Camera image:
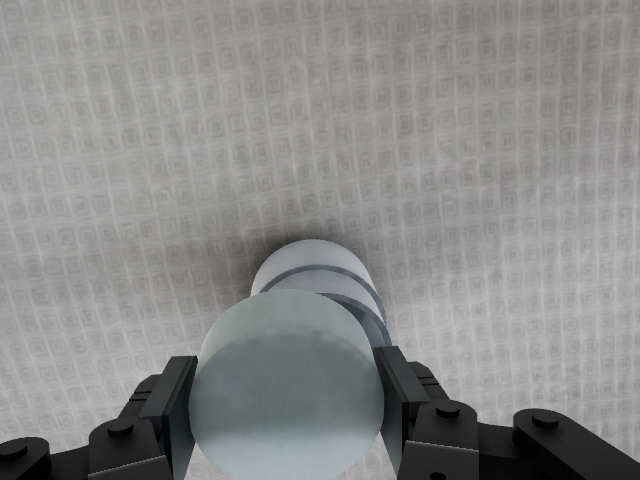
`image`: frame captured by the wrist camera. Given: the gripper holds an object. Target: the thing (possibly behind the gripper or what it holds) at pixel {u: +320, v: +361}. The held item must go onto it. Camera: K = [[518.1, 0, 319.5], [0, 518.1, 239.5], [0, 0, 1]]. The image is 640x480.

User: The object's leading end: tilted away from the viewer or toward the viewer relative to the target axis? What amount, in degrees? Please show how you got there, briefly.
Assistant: If it were straight, the object would be seen about 29° from end-on
It's seen about 34° from end-on
Its rear end leans 34 - 29 = 5° away from the viewer, so its leading end points toward the viewer
So: Toward, 5°
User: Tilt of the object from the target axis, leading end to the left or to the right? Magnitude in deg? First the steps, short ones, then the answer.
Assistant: Leading end at (286, 366)
20 mm back along its center line: (287, 410)
If it were straight, that would be at (287, 404)
The difference has a component of 0.3 px to the right
At about 3.8 px/mm, that's 0.3 / 3.8 = 0.1 mm
Its rear end leans asin(0.1 / 20) = 0° that way
So: 0°
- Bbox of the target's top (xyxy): [248, 294, 391, 423]
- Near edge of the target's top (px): (316, 292)
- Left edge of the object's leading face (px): (200, 373)
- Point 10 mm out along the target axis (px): (323, 378)
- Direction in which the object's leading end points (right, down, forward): [-0.07, -0.35, 0.93]
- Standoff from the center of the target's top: 2.9 mm
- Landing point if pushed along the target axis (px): (286, 361)
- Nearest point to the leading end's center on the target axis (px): (321, 365)
